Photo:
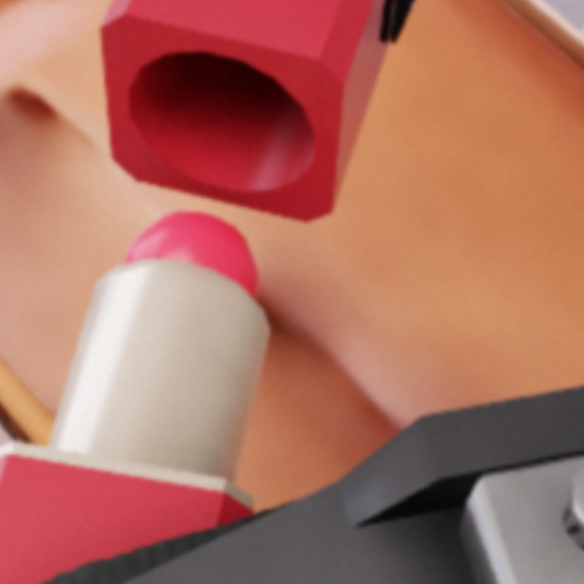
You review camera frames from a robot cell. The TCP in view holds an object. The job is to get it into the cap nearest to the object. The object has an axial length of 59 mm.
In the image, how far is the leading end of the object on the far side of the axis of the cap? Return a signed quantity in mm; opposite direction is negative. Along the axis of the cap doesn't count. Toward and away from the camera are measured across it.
+9.1

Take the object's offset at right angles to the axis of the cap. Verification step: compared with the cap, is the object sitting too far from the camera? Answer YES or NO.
YES

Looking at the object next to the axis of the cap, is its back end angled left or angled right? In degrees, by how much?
right, 5°

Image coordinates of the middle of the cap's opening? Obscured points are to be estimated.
(221,124)

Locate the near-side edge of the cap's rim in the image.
(245,61)

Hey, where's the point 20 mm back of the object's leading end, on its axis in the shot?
(153,419)

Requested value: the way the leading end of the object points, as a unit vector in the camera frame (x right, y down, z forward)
[0.17, -0.85, 0.50]

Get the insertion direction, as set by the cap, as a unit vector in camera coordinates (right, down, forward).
[0.26, -0.82, 0.51]

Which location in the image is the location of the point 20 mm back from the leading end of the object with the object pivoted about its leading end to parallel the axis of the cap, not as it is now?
(132,413)

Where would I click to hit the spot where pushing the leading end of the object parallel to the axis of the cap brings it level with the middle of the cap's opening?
(217,194)

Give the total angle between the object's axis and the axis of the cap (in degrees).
5°
